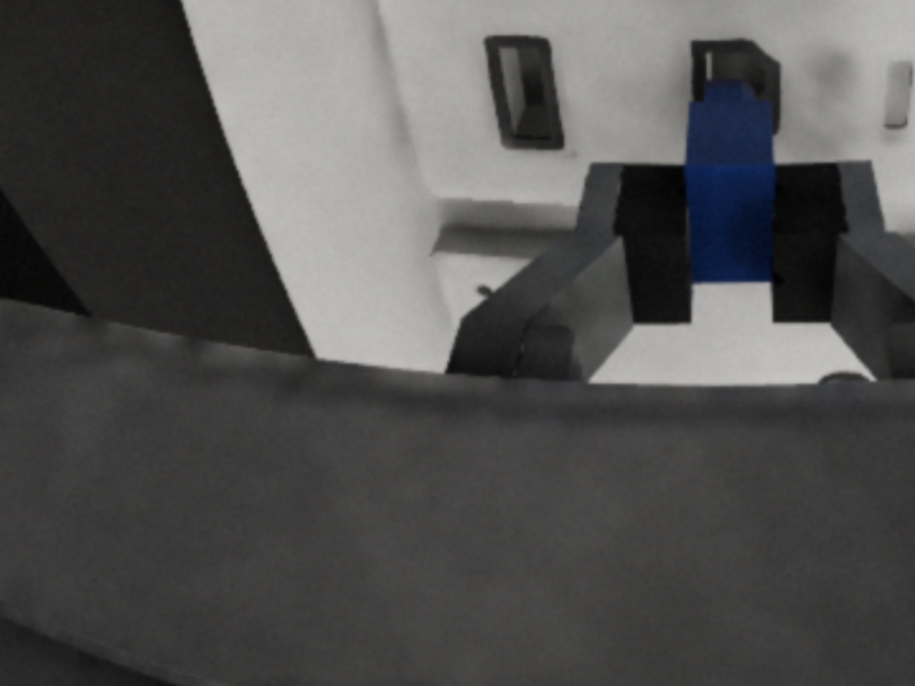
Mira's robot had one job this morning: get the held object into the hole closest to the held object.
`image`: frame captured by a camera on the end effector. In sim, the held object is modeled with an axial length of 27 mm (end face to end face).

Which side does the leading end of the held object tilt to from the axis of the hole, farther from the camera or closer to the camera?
farther
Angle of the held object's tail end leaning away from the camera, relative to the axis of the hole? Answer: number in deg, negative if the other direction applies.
-4
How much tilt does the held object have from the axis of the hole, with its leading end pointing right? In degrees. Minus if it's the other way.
-2
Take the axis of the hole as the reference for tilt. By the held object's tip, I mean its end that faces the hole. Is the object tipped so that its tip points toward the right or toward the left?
Its tip points toward the left.
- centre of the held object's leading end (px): (731, 124)
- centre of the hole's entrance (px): (736, 98)
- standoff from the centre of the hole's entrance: 7.2 mm
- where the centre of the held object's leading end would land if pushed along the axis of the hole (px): (733, 99)
